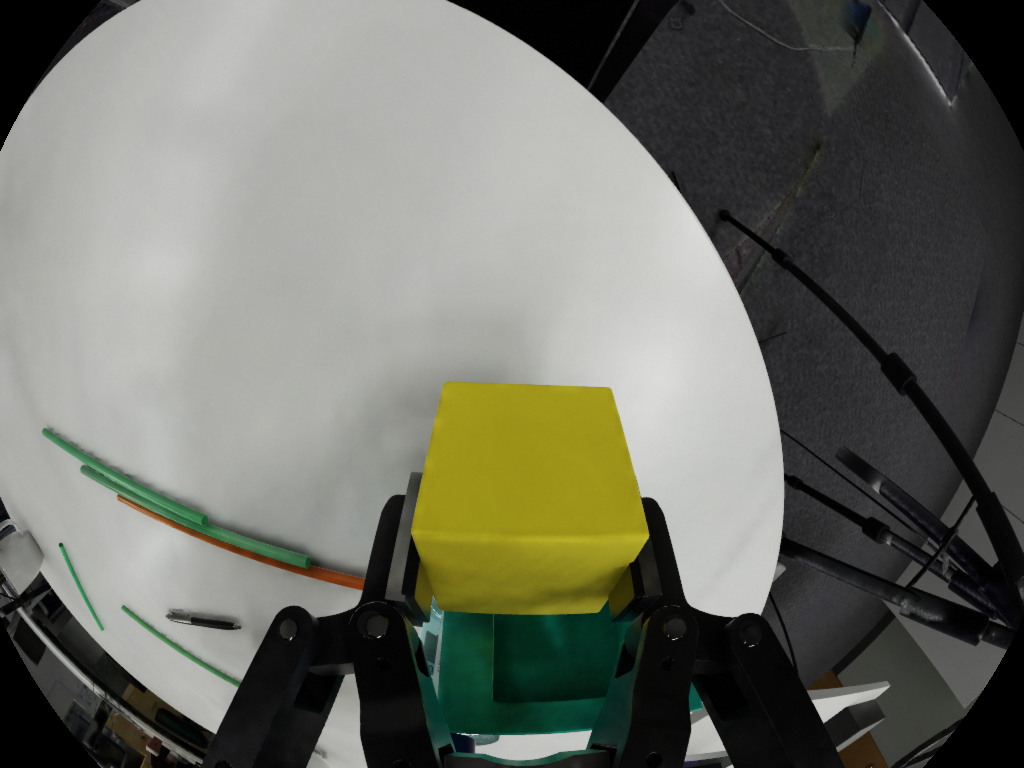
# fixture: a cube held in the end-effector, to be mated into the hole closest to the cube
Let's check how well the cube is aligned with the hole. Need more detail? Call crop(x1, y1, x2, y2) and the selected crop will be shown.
crop(330, 328, 770, 768)
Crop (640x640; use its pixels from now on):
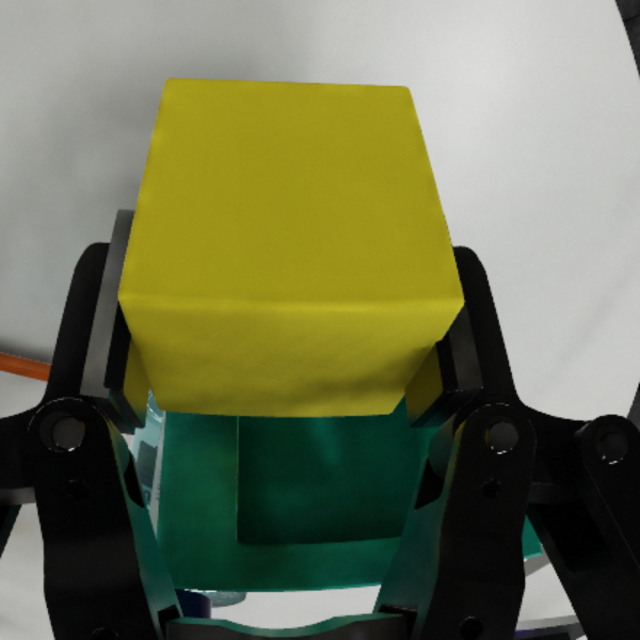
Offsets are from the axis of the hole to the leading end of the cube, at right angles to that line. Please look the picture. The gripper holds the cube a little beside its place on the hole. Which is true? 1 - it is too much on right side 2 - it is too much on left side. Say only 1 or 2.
2
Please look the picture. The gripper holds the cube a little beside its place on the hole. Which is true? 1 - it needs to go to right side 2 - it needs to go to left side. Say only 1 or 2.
1
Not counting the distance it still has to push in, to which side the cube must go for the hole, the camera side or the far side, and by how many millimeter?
To the camera side, 20 mm.
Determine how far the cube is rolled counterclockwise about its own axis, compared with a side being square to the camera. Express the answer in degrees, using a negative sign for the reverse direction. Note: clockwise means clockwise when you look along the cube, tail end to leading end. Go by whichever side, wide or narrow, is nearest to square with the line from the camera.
+5
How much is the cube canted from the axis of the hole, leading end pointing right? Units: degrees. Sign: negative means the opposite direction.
0
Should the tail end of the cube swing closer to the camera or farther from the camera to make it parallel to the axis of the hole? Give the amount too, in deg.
Closer, 1°
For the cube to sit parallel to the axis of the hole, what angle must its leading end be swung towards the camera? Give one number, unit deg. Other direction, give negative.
-1
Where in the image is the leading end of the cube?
[276, 316]
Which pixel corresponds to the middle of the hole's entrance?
[348, 435]
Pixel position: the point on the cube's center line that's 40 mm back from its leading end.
[287, 209]
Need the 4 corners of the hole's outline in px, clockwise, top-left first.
[239, 338], [436, 333], [468, 526], [235, 544]
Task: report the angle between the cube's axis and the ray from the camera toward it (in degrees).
28°
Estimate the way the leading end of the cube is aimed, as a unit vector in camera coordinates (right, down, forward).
[-0.03, 0.79, 0.62]
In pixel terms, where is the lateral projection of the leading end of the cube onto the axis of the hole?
[357, 421]
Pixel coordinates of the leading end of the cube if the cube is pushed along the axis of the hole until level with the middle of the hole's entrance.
[273, 336]
